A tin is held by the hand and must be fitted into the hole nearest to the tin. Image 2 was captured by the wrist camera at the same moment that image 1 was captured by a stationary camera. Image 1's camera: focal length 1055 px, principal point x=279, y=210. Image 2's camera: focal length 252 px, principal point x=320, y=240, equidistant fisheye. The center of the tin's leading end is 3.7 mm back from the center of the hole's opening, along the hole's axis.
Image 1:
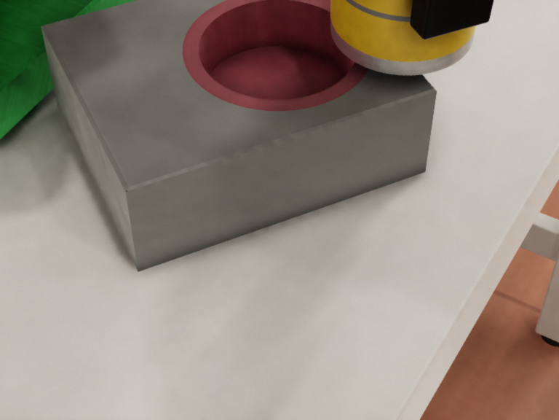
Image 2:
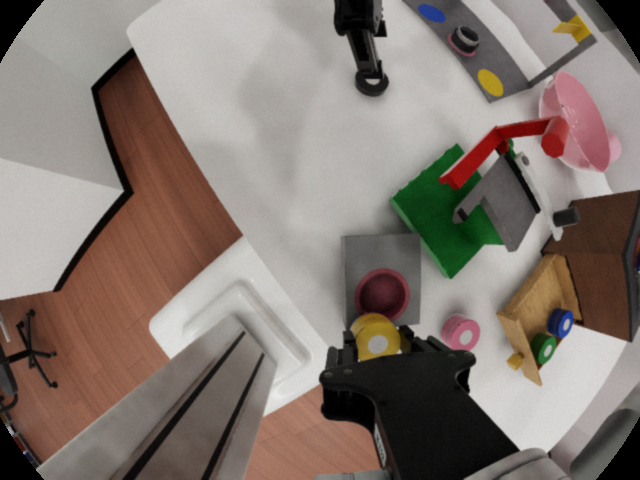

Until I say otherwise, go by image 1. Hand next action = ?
Shift the tin 32 mm left and 5 mm to the near side. Then slide it straight in.
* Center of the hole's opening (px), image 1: x=277, y=47
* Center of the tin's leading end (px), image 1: x=401, y=29
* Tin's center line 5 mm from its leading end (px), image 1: x=403, y=14
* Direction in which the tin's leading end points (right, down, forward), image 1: [0.01, 0.68, 0.74]
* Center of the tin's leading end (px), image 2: x=370, y=332
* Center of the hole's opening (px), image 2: x=382, y=297
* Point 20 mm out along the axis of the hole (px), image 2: x=389, y=302
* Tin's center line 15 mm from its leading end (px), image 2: x=374, y=339
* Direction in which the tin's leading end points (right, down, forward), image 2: [-0.01, 0.01, 1.00]
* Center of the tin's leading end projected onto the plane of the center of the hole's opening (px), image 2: x=369, y=331
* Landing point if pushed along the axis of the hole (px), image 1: x=400, y=41
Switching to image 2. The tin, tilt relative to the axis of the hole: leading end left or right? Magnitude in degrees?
0 degrees
